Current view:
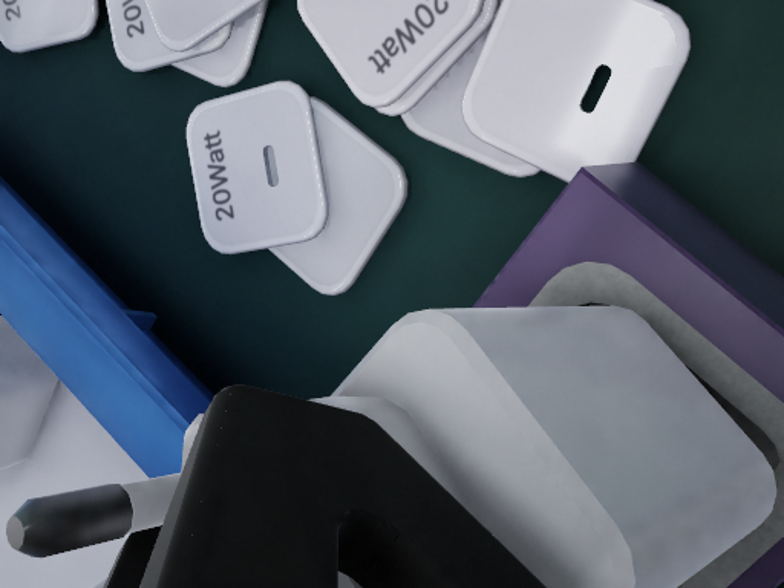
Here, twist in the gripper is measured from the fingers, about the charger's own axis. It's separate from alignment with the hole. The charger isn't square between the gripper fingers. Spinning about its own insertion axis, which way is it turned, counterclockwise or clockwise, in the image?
clockwise
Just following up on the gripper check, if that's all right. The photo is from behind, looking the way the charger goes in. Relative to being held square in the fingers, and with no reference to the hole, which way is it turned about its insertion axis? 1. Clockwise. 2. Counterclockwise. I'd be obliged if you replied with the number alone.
1
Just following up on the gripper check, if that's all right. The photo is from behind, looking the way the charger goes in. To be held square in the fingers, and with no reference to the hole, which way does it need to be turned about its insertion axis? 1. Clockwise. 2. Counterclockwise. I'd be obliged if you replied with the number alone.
2
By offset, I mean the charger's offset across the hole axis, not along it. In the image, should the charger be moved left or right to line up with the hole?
Left
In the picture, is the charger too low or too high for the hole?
It's too high in the picture.
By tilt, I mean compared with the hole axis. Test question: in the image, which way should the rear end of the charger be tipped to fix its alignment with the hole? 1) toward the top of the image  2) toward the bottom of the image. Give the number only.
2
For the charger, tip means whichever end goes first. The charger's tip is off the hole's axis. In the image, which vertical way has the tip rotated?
Down
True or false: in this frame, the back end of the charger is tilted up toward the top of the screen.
True
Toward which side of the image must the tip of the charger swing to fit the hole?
Left
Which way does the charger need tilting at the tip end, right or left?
Left
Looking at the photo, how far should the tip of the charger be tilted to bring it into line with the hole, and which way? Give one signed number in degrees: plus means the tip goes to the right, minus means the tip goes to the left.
-11°
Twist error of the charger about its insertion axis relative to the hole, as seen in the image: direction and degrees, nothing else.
clockwise 5°
